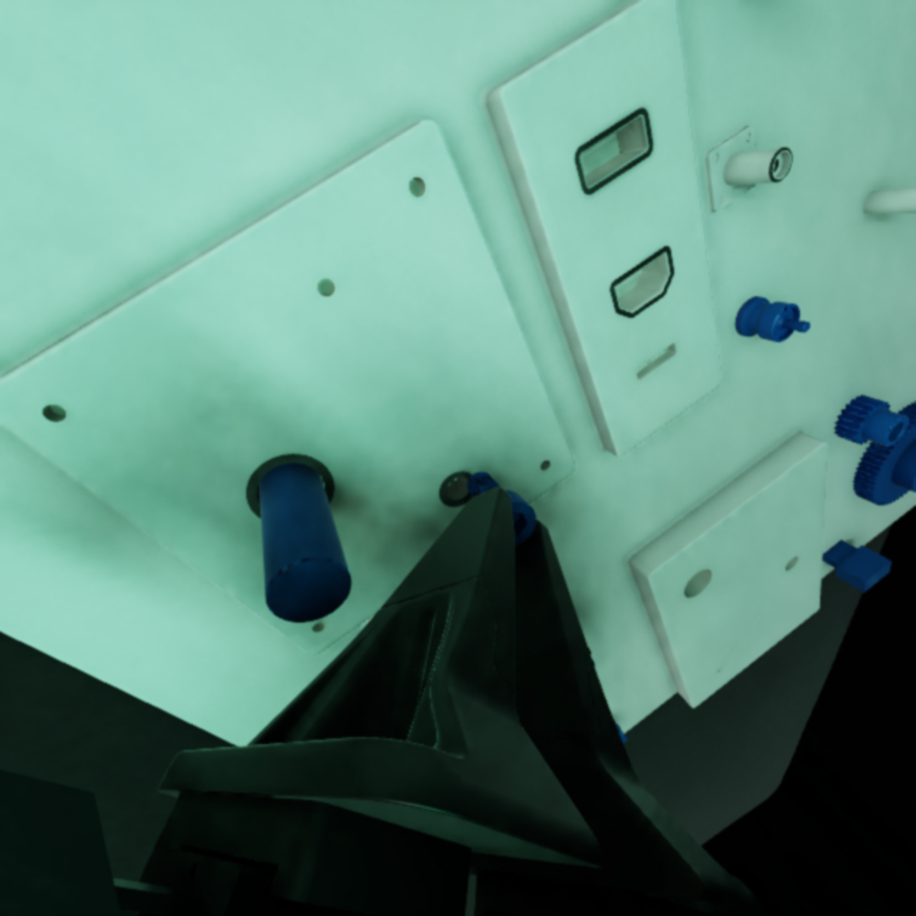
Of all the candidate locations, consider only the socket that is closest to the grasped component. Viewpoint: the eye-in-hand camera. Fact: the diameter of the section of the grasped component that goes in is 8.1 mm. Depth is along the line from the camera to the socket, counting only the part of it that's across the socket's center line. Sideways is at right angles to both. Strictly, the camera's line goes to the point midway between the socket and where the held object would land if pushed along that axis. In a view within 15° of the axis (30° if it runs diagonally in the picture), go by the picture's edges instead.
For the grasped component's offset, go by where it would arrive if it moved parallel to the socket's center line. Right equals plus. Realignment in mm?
-6.3 mm
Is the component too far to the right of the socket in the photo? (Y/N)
Y
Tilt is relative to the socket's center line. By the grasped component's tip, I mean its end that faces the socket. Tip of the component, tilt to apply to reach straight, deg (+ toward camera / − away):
11°
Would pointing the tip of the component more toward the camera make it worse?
No
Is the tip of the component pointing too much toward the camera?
No
